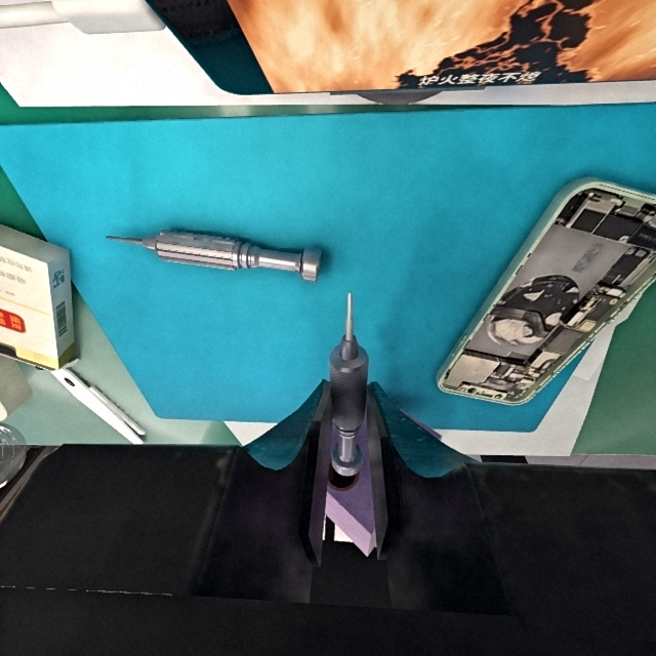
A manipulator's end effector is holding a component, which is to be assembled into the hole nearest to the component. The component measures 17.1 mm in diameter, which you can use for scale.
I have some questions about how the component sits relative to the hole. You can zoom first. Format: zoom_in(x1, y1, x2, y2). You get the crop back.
zoom_in(290, 390, 410, 510)
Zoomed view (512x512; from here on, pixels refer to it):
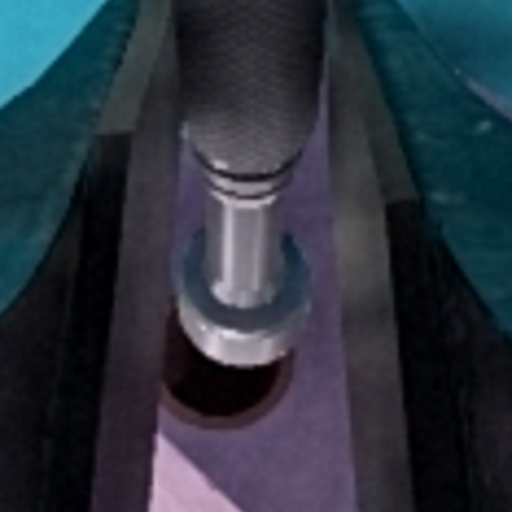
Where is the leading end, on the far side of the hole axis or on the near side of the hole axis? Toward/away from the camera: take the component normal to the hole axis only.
near side
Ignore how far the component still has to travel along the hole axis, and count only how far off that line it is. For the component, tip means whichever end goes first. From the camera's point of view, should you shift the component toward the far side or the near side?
The far side
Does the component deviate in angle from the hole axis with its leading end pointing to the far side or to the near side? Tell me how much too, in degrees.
0°
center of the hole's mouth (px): [218, 352]
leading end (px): [243, 305]
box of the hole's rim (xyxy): [156, 293, 281, 416]
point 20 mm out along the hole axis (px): [218, 281]
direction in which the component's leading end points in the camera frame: [0.03, 0.77, 0.63]
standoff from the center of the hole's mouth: 17.8 mm
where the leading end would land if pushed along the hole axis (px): [242, 368]
